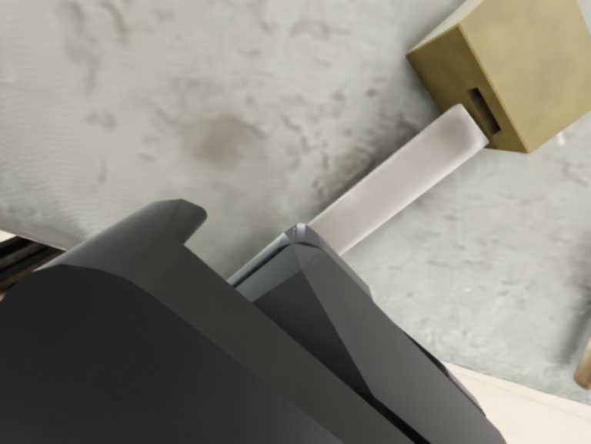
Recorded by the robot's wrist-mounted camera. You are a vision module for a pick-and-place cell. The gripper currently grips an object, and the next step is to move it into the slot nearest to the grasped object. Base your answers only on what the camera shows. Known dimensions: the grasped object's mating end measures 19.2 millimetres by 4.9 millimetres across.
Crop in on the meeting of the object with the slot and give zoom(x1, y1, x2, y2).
zoom(310, 20, 570, 280)
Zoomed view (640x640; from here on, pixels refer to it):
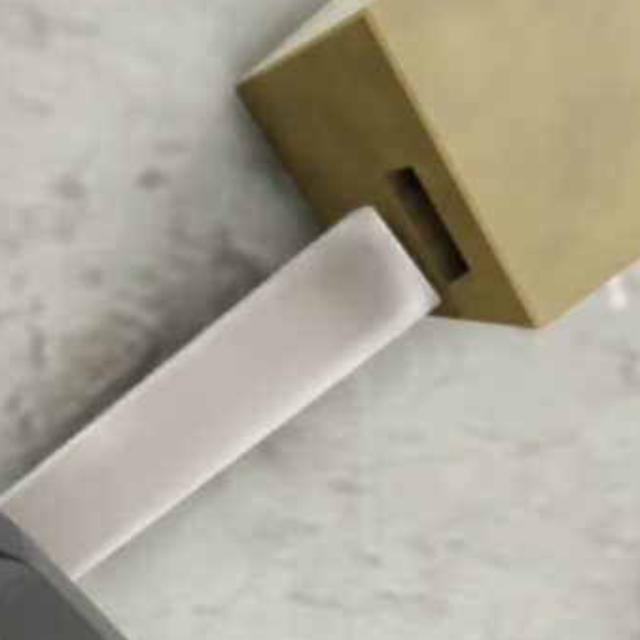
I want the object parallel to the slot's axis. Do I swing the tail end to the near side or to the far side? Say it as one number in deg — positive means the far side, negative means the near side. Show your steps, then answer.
If it were straight, the object would be seen about 66° from end-on
It's seen about 70° from end-on
Its tail end leans 70 - 66 = 4° to the far side, so its leading end points to the near side
So: -4
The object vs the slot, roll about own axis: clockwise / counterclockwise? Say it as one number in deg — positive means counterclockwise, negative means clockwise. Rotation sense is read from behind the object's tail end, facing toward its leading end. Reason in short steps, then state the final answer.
Across its leading end, its midline runs from x=364, y=204 to x=436, y=300
Matched to the slot, that would run from x=368, y=203 to x=431, y=300
So it's rolled about 8° counterclockwise
So: 8
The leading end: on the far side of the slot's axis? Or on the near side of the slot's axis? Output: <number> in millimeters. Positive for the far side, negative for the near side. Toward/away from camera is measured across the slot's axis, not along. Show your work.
Leading end at x=400, y=253, slot at x=432, y=230
Gap along the axis ≈ 1.3 mm
Pushed straight in, it lands at x=408, y=247
Its miss has a component of 28.9 px to the far side
Scale that way ≈ 3.62 px/mm
Offset = 28.9 / 3.62 = 8.0 mm
So: 8.0
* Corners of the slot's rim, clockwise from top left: x=382, y=172, x=412, y=166, x=481, y=289, x=449, y=287
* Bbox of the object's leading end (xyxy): [357, 202, 444, 300]
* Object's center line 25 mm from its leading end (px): x=261, y=362
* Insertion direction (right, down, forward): [0.76, -0.62, -0.21]
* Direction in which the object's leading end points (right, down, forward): [0.73, -0.62, -0.28]
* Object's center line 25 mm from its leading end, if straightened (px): x=263, y=360
